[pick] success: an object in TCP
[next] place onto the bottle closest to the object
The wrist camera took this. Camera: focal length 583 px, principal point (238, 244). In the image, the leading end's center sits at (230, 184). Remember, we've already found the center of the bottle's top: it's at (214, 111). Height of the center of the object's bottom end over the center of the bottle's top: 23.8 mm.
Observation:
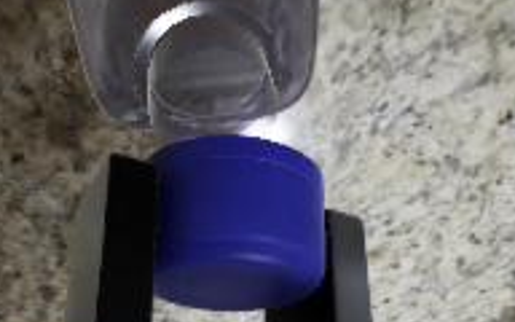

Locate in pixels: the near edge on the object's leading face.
(214, 132)

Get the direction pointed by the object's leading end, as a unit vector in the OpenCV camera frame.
[0.02, -0.92, 0.39]

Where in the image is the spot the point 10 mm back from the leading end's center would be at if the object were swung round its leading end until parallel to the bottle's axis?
(237, 224)

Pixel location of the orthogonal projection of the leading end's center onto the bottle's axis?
(226, 185)

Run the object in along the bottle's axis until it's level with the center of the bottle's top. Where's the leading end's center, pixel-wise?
(217, 110)

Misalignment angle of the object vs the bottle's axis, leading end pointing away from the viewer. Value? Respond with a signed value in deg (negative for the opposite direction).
-23

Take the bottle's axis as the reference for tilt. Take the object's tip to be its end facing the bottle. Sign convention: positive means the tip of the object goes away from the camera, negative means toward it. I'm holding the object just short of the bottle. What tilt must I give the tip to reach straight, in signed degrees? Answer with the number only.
23

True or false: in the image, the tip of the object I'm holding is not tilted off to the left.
True

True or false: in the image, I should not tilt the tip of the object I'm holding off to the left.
False
